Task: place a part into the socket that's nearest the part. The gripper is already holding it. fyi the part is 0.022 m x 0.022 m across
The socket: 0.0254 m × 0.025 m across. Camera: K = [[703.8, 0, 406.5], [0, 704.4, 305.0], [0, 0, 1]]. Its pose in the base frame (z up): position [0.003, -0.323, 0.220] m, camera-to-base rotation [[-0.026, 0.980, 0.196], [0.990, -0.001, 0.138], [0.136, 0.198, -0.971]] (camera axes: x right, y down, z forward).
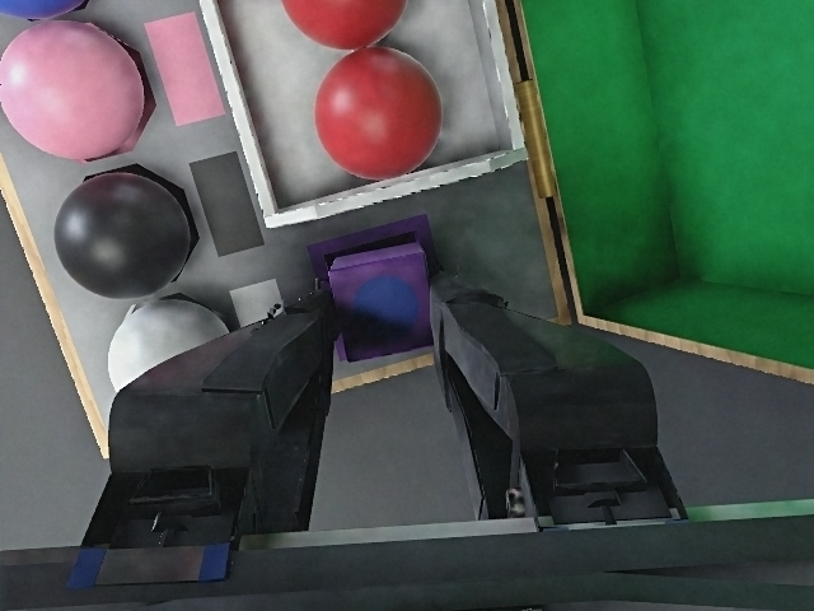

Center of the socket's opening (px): (382, 288)
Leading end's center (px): (385, 291)
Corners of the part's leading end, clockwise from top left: (334, 257), (419, 241), (434, 324), (351, 340)
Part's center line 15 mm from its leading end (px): (385, 302)
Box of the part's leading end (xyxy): [334, 241, 434, 340]
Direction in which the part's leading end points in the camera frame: [-0.04, -0.19, 0.98]
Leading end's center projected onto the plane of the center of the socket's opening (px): (383, 288)
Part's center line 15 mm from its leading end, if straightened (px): (391, 302)
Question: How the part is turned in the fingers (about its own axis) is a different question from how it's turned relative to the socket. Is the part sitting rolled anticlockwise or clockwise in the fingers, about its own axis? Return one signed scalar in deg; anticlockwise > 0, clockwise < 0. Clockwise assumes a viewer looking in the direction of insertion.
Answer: 8
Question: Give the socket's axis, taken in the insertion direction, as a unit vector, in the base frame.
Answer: [0.00, 0.00, -1.00]
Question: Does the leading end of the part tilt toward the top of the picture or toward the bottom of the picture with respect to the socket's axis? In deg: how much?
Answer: 0°
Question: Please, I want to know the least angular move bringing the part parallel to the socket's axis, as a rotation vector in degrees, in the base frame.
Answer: [-6, 0, 0]
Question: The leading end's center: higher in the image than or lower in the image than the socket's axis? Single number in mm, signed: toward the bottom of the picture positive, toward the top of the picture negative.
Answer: -0.1
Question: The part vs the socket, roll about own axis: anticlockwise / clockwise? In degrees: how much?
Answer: 3° clockwise
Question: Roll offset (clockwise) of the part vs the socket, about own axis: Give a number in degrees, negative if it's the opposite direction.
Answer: 3
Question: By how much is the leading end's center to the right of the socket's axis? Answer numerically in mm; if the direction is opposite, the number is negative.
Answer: 0.2
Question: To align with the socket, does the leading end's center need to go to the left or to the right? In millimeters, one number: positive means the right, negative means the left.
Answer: -0.2
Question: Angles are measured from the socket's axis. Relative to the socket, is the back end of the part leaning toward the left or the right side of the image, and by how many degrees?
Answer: Toward the left side, 6 degrees
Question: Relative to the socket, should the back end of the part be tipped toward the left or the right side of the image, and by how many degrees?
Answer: Toward the right side, 6 degrees
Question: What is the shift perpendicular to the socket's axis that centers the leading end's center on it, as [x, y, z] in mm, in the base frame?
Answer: [0.1, -0.2, 0.0]
